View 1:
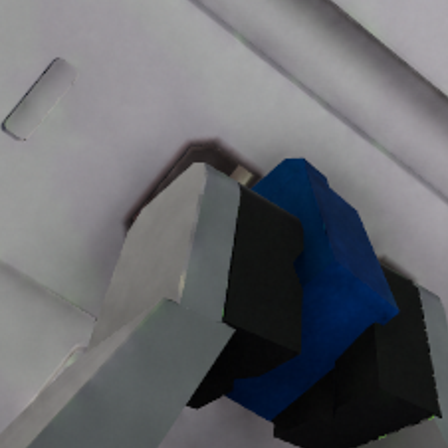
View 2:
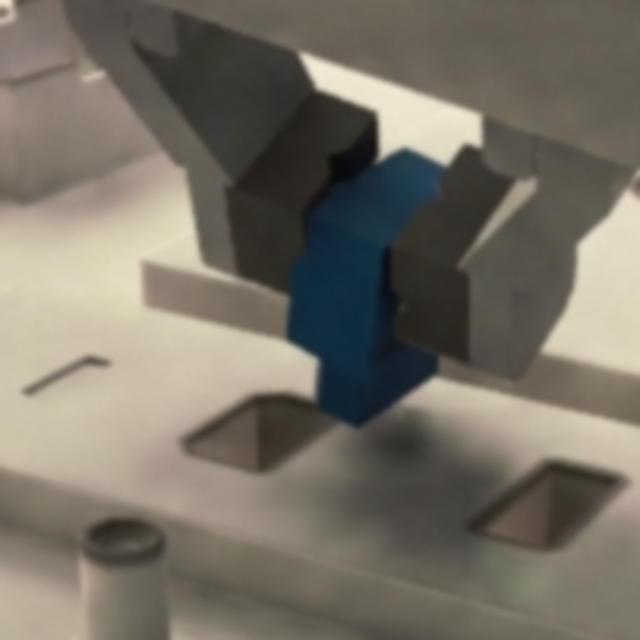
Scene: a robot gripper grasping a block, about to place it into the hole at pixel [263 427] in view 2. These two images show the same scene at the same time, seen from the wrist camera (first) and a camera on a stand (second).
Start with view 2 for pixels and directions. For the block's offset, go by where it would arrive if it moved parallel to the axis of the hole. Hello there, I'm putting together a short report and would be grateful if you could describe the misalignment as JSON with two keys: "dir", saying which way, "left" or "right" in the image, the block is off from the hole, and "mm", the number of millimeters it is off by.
{"dir": "right", "mm": 13}
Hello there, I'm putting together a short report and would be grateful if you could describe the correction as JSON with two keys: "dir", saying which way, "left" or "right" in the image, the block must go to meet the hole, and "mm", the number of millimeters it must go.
{"dir": "left", "mm": 13}
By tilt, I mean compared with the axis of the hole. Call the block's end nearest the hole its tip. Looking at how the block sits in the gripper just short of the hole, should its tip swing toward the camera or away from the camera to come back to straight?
Its tip should swing 10.5° toward the camera.
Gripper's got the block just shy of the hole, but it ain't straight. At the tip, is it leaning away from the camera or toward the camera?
Away
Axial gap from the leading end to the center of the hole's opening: 4 mm
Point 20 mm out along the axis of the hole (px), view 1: (178, 280)
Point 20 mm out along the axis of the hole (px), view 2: (263, 266)
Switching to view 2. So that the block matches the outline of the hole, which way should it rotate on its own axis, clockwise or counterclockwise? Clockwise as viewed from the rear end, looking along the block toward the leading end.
Counterclockwise
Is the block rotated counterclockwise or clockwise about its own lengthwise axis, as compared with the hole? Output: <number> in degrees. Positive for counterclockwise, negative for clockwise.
-6.9
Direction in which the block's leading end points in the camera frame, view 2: [-0.13, 0.77, 0.63]
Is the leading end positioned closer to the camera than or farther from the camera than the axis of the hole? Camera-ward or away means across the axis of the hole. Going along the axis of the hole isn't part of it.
Farther
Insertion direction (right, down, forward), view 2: [-0.05, 0.87, 0.49]
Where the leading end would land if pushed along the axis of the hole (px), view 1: (270, 187)
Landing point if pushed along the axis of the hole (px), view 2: (370, 416)
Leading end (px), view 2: (371, 388)
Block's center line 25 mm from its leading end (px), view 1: (300, 337)
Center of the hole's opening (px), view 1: (189, 203)
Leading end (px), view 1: (272, 197)
